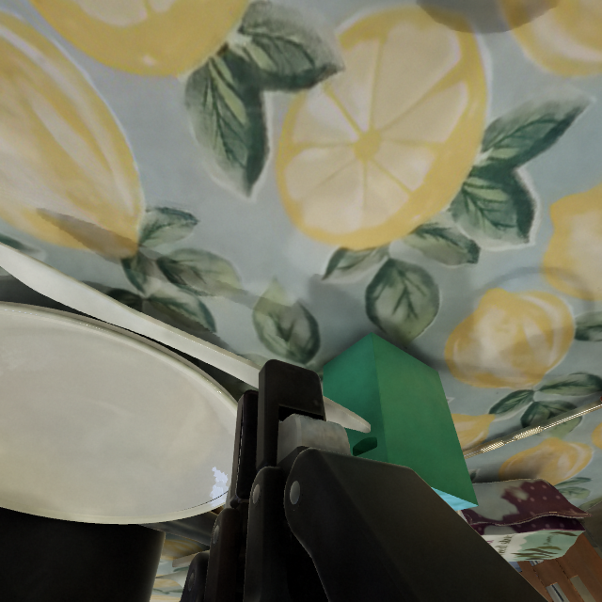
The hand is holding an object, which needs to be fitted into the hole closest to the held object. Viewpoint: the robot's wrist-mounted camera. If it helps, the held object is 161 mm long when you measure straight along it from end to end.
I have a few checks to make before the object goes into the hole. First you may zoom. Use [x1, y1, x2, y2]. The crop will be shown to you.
[300, 390, 430, 520]
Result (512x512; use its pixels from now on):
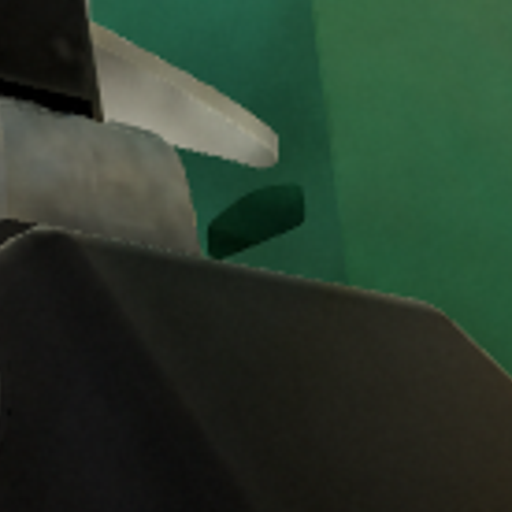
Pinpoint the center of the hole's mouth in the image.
(253, 218)
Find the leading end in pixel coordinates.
(273, 153)
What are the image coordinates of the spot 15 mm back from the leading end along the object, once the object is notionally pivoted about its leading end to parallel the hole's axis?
(161, 103)
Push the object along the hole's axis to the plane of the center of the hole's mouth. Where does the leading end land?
(310, 170)
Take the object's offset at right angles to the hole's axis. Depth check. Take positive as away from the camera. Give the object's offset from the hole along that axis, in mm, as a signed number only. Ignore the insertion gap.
-5.9
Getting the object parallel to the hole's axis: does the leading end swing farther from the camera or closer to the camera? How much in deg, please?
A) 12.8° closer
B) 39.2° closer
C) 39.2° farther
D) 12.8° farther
D
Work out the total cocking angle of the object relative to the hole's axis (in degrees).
12.9
